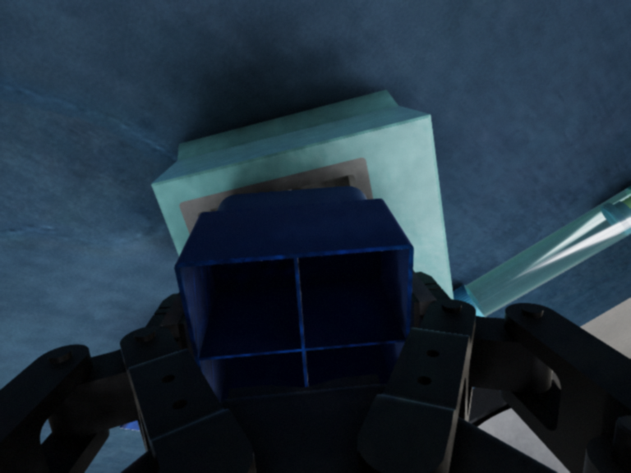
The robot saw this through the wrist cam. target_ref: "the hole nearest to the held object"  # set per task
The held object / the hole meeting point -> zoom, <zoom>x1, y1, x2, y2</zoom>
<zoom>120, 90, 440, 410</zoom>
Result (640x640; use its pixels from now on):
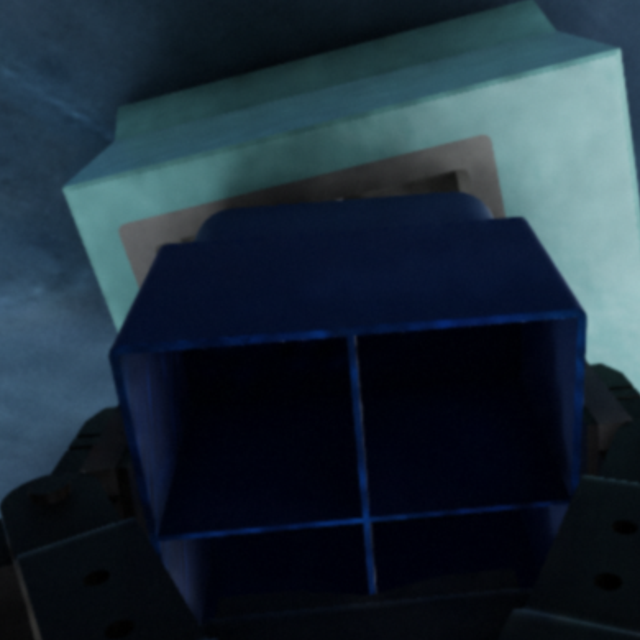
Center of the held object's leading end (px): (353, 335)
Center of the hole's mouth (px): (349, 348)
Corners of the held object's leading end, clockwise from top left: (188, 210), (494, 187), (495, 441), (230, 465)
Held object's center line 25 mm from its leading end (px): (358, 397)
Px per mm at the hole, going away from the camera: 4.2
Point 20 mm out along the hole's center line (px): (353, 391)
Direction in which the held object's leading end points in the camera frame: [-0.07, -0.41, 0.91]
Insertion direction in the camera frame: [-0.08, -0.36, 0.93]
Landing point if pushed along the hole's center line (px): (353, 327)

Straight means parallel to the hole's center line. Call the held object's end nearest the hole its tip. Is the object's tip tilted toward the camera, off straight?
Yes.

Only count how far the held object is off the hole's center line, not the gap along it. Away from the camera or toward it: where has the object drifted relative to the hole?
Toward it

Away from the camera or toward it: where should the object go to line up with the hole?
Away from it

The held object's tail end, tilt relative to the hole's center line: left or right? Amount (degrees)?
1° left

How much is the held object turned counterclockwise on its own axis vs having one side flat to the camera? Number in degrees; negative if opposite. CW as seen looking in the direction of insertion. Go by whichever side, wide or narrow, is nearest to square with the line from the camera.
1

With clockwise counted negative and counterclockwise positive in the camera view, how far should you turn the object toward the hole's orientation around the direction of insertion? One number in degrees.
+10°

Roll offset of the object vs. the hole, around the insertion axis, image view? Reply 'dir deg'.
cw 10
